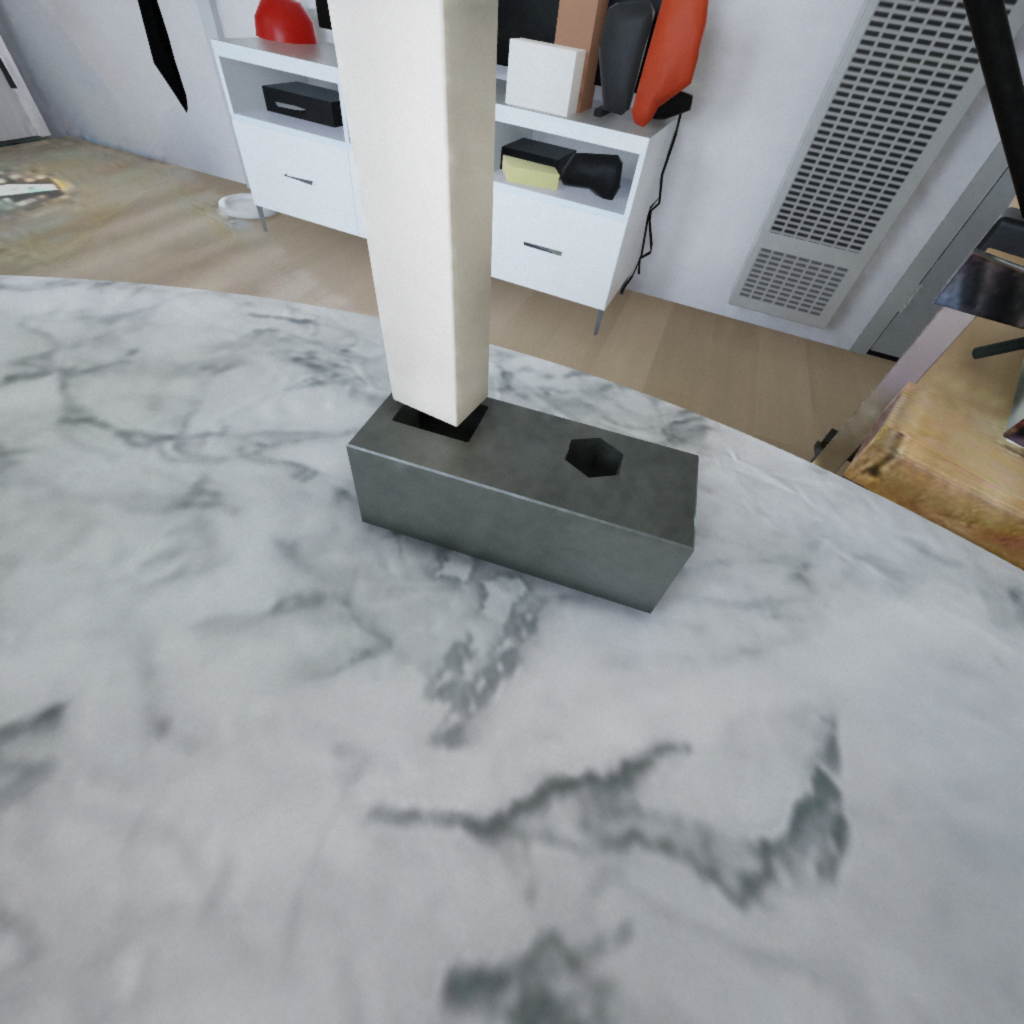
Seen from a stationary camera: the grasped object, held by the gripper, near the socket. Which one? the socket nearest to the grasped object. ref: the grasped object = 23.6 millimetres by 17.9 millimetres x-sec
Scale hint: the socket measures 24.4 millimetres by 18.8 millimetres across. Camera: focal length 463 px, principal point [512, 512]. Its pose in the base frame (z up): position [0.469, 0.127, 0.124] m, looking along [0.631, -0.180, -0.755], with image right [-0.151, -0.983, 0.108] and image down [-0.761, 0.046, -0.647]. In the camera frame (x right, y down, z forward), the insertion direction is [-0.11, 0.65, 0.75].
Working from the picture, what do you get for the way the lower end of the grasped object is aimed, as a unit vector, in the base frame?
[0.02, -0.05, -1.00]
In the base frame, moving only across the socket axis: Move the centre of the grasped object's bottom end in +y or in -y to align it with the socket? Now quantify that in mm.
0 mm
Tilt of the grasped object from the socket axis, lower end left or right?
right
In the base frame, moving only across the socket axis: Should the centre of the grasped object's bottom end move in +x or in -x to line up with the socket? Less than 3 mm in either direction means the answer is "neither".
-x
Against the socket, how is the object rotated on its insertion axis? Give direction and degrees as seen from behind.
Clockwise 12°
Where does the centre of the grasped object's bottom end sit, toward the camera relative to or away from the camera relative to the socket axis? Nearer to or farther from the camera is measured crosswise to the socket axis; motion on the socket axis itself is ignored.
away
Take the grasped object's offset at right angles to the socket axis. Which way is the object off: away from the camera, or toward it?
away
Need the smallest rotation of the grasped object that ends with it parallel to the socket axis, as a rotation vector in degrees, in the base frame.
[3, 1, 0]
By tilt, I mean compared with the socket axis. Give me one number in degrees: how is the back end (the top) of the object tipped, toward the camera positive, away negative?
+2°
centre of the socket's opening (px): [441, 413]
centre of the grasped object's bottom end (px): [441, 398]
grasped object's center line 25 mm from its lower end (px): [436, 321]
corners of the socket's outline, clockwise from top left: [417, 386], [489, 406], [468, 442], [391, 420]
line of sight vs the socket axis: 52 degrees
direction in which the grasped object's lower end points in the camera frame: [-0.06, 0.63, 0.78]
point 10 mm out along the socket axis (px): [441, 385]
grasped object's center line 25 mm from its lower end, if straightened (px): [440, 320]
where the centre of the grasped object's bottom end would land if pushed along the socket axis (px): [441, 405]
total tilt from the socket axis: 3 degrees
